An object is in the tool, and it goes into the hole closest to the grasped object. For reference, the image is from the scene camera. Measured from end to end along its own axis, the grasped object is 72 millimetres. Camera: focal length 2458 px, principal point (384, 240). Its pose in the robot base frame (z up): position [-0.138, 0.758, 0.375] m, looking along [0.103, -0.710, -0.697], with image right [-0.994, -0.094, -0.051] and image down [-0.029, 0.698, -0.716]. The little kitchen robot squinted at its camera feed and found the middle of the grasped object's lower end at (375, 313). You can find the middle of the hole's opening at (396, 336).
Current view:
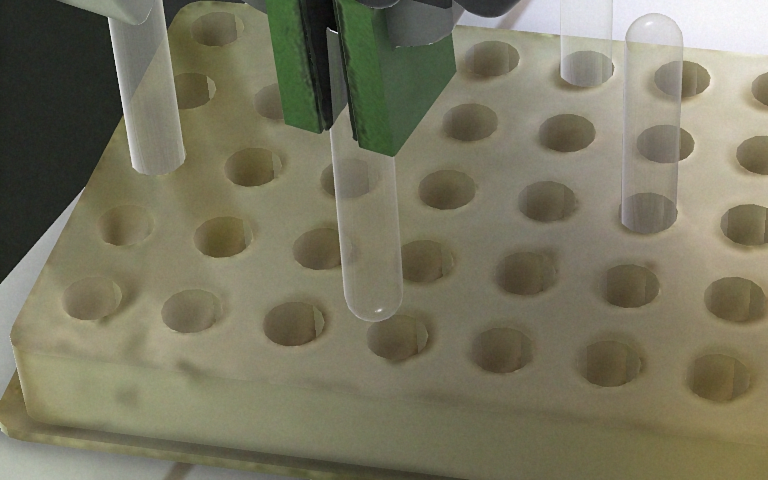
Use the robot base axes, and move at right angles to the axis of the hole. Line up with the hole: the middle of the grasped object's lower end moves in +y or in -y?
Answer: -y
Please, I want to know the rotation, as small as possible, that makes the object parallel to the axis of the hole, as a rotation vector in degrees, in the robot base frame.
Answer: [-2, 0, 0]
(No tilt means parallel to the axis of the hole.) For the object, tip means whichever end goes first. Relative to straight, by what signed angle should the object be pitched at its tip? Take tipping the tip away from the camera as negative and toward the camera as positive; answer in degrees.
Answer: -2°
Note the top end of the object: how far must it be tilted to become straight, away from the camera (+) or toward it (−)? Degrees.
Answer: -2°
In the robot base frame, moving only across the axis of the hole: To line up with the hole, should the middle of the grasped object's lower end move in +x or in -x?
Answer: -x
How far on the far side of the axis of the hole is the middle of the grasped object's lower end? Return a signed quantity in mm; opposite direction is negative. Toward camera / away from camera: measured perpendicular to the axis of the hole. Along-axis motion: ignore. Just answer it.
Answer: -3.2
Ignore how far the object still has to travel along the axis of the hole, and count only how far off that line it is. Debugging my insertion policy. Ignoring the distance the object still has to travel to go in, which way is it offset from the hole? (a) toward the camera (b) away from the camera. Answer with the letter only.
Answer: a
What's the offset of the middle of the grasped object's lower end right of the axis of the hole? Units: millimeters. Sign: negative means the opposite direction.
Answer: -3.8
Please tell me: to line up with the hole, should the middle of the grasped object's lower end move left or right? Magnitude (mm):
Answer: Right, 3.8 mm
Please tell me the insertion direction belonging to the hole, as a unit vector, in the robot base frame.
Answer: [0.00, 0.00, -1.00]
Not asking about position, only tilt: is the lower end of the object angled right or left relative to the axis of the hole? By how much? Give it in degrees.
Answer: 0 degrees
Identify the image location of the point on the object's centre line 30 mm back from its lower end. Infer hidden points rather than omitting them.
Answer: (366, 197)
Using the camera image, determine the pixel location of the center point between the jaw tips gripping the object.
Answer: (368, 96)
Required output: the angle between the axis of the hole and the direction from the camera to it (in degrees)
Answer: 44 degrees
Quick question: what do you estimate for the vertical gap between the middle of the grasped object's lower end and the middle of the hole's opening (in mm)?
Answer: 10.2 mm
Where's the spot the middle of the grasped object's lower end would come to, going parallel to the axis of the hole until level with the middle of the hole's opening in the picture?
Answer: (378, 350)
